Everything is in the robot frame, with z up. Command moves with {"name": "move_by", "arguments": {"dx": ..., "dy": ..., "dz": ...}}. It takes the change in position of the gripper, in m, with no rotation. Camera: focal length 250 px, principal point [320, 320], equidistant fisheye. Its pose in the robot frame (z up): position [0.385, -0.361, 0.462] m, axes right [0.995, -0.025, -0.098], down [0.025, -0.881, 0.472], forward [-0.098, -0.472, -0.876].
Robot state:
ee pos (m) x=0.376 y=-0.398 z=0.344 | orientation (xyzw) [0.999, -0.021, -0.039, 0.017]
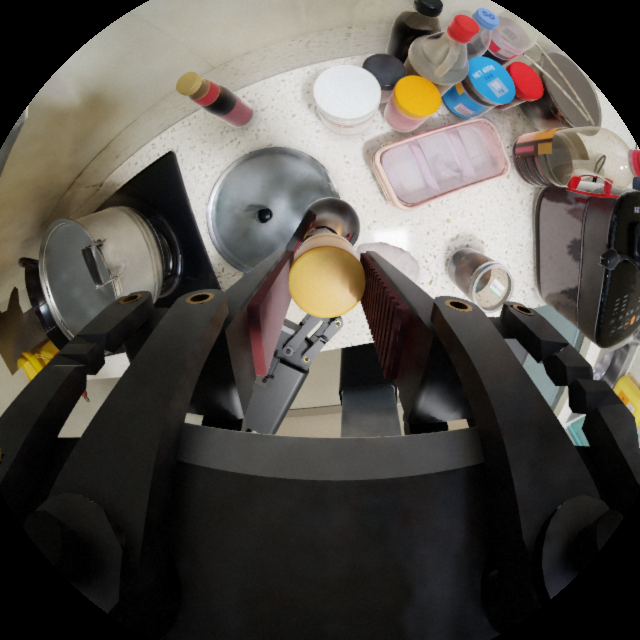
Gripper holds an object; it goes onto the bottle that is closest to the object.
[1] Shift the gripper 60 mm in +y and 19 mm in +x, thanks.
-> {"name": "move_by", "arguments": {"dx": 0.019, "dy": 0.060, "dz": 0.000}}
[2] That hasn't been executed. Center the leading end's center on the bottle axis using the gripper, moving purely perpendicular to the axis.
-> {"name": "move_by", "arguments": {"dx": -0.009, "dy": -0.004, "dz": 0.000}}
